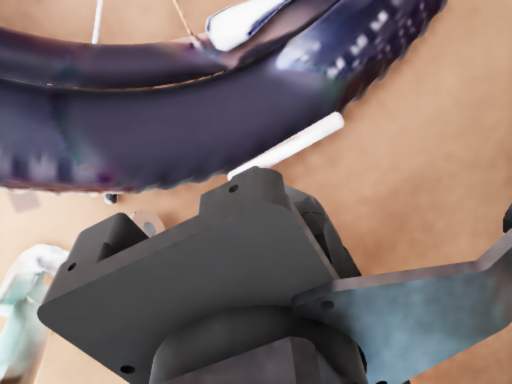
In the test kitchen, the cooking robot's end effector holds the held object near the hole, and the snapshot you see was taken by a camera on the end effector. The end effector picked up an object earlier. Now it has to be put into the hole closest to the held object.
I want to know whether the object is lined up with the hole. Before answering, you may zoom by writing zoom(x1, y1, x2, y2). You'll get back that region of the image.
zoom(110, 70, 330, 290)
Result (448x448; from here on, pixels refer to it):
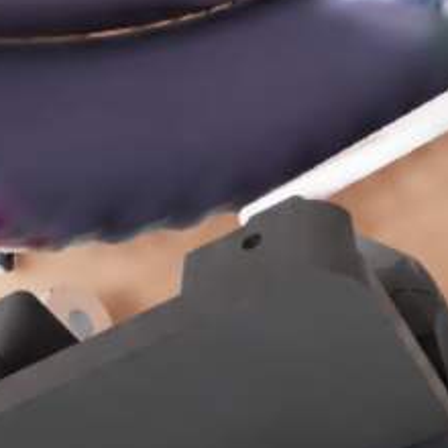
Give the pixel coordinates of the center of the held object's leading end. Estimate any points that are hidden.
(246, 223)
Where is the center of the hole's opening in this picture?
(81, 323)
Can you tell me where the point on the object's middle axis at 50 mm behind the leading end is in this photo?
(415, 129)
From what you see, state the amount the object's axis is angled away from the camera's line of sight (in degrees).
59°
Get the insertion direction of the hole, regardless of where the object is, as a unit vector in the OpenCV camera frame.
[-0.78, 0.44, 0.44]
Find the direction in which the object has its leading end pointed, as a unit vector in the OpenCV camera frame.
[-0.78, 0.40, 0.48]
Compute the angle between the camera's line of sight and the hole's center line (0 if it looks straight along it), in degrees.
48°
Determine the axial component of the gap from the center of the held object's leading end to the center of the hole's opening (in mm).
65.7 mm
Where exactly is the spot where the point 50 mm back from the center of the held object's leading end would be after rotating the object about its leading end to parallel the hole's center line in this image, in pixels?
(415, 122)
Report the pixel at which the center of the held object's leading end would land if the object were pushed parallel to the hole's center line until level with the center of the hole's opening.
(74, 327)
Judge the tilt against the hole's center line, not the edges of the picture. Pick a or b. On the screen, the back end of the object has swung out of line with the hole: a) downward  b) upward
a
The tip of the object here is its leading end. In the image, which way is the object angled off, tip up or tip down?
Tip up
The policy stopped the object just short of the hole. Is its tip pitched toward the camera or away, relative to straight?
Its tip is pitched away from the camera.
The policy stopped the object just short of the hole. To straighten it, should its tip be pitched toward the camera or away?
Its tip should be pitched toward the camera.
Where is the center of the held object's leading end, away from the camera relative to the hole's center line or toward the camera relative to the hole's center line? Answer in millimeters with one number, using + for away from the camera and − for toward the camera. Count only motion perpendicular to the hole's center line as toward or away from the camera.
-3.0
